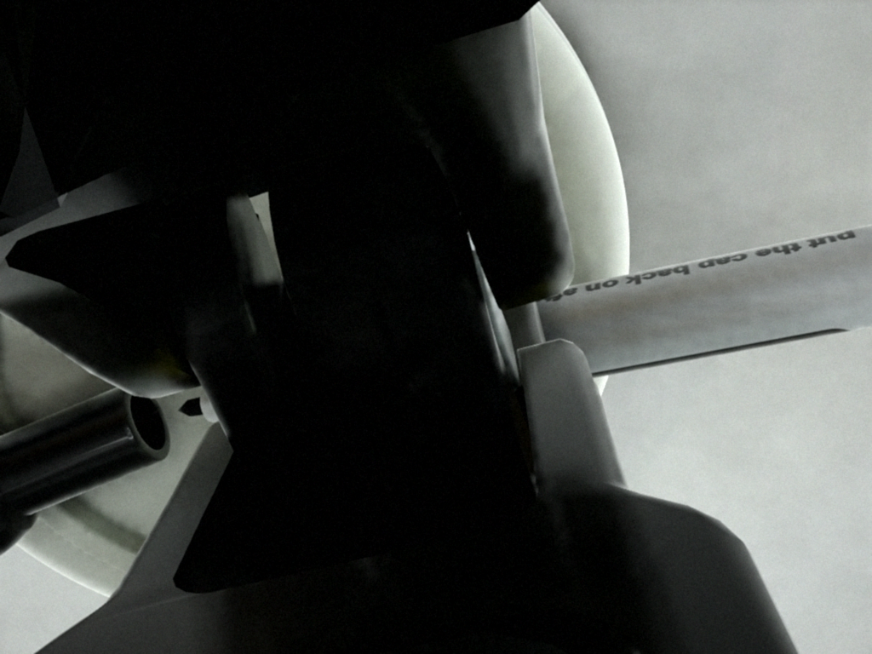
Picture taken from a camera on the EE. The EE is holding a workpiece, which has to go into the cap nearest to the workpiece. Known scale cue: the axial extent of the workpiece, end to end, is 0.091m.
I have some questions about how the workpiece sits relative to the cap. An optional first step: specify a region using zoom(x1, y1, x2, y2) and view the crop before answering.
zoom(70, 330, 230, 490)
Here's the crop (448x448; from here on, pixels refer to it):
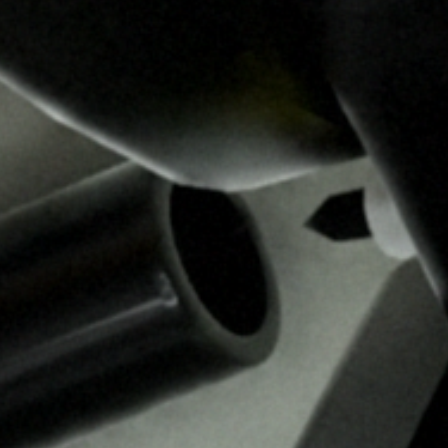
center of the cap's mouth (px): (219, 253)
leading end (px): (301, 225)
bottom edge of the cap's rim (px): (253, 335)
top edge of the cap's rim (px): (185, 171)
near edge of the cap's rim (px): (182, 268)
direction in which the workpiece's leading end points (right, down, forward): [-0.95, 0.19, 0.24]
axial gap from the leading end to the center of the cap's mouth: 4.6 mm
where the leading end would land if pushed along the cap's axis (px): (203, 266)

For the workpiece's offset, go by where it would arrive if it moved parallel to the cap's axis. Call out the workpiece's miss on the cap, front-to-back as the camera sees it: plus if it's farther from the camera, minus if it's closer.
-1.9 mm

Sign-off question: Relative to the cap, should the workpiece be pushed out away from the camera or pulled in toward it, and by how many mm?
Out away from the camera, 1.9 mm

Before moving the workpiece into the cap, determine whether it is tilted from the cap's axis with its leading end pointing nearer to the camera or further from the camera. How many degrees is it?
further, 6°

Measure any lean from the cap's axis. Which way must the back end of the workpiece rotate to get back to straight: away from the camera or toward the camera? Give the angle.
Away from the camera, 6°
